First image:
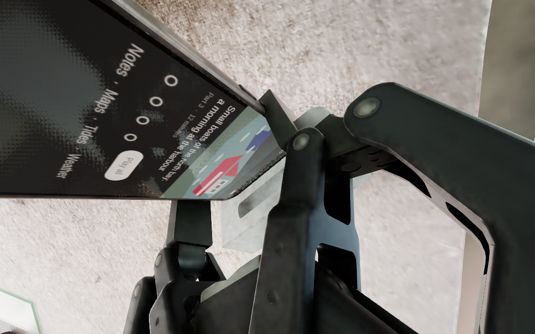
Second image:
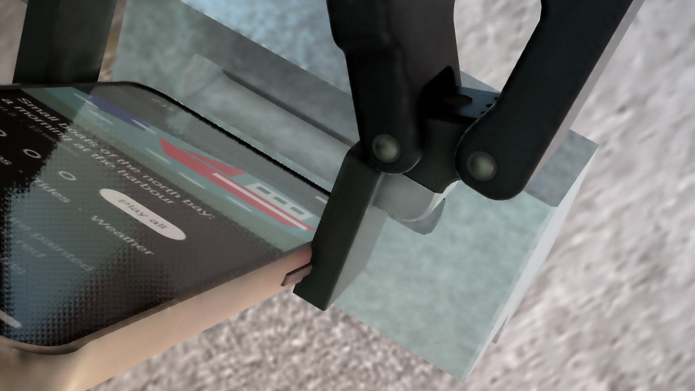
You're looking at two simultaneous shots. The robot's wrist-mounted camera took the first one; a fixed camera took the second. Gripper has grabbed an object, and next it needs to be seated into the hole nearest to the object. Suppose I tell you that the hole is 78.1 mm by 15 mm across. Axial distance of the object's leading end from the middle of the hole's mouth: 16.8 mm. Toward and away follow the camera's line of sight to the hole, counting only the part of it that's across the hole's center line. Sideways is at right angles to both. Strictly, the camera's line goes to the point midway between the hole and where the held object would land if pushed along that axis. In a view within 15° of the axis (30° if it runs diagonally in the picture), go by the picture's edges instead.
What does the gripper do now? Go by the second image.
Swing the object's rear end 10° down in the image and 20° farther from the camera, pivoting on its leading end. Shift the object 5.9 mm down in the image and 5.4 mm closer to the camera. Then push it straight in.
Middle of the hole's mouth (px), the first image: [270, 186]
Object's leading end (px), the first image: [262, 169]
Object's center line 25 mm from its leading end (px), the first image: [239, 162]
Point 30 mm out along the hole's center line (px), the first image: [241, 169]
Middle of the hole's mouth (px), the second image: [309, 144]
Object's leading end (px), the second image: [249, 163]
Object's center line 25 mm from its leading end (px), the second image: [206, 173]
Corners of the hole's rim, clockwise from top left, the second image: [191, 50], [450, 196], [430, 240], [179, 96]
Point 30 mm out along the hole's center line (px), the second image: [250, 194]
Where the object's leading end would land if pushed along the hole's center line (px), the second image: [282, 137]
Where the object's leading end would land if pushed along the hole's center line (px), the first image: [277, 178]
